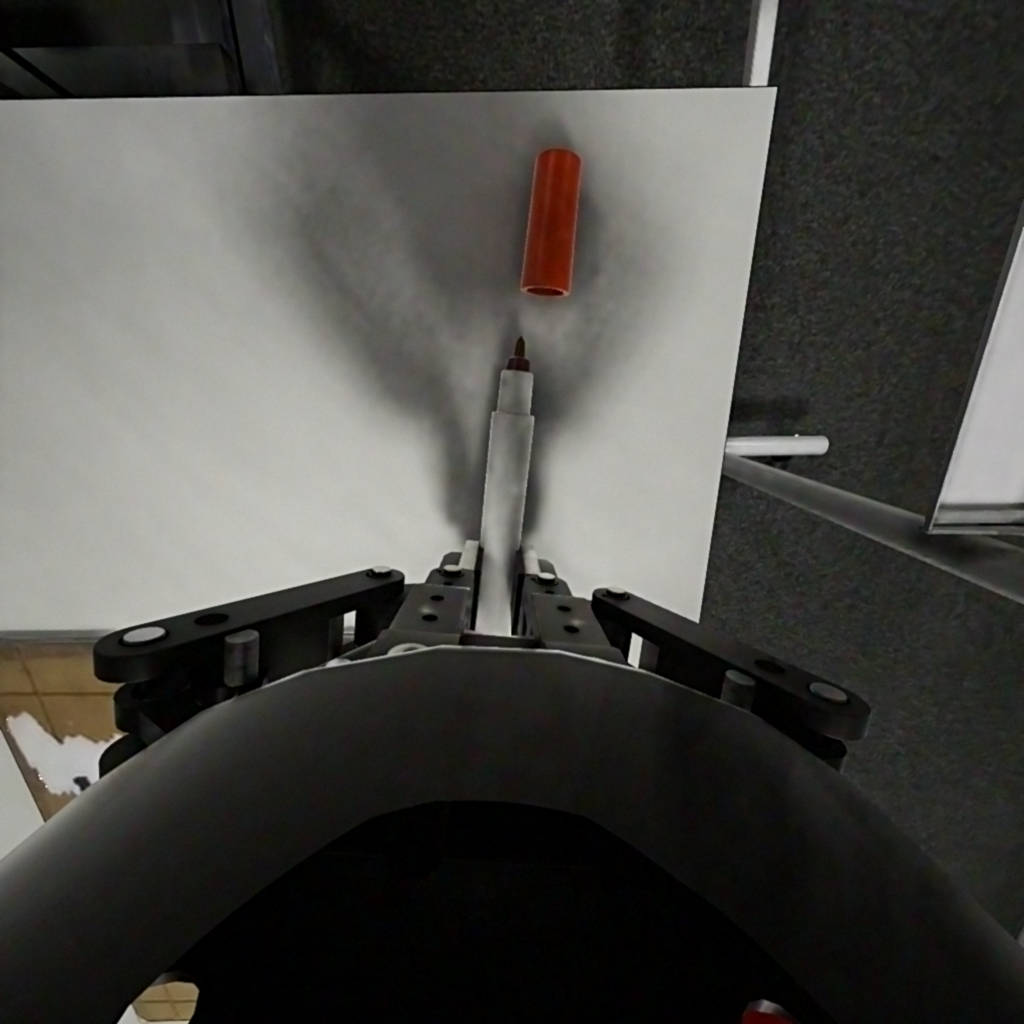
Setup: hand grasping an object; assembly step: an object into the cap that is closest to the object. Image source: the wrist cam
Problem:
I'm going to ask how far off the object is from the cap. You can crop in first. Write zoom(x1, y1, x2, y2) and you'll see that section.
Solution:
zoom(410, 230, 610, 430)
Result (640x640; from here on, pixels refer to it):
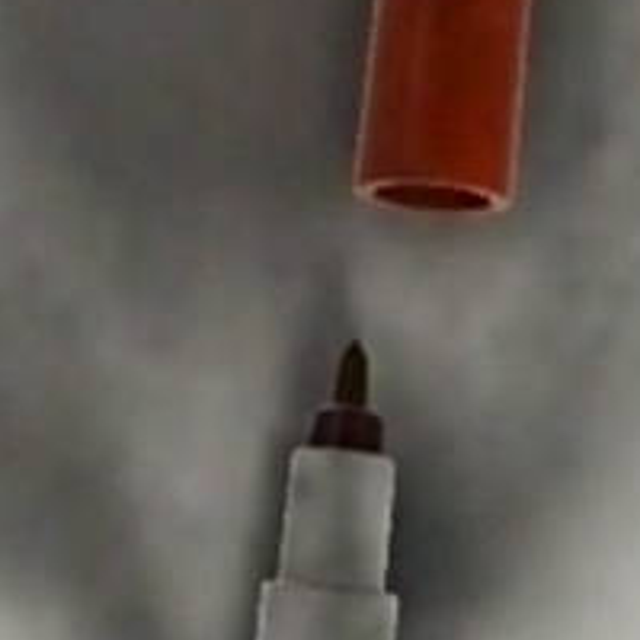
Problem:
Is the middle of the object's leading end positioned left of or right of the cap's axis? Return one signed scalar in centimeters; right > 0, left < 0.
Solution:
-0.65
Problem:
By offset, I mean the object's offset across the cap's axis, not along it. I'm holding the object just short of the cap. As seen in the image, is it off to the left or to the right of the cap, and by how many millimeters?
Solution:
To the left, 6.5 mm
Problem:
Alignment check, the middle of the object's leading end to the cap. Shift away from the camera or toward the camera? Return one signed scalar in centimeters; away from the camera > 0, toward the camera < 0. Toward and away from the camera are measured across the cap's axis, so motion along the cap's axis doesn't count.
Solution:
0.18
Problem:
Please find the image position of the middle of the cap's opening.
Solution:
[432, 198]
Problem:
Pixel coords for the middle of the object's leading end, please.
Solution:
[356, 337]
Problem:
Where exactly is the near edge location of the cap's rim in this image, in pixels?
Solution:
[434, 185]
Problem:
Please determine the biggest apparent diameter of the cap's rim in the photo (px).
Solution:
115 px
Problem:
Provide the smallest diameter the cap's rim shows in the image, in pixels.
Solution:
25 px
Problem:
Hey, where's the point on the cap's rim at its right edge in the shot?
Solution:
[489, 203]
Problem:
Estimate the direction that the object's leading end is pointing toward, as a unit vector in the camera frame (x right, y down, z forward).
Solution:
[0.10, -0.97, -0.21]
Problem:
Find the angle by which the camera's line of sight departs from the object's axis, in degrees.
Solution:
78.9°
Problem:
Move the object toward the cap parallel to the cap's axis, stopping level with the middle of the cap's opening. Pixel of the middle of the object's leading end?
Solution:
[370, 188]
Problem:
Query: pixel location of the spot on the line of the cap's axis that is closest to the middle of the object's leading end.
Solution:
[416, 344]
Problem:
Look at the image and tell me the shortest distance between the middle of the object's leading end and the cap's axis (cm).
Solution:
0.67 cm
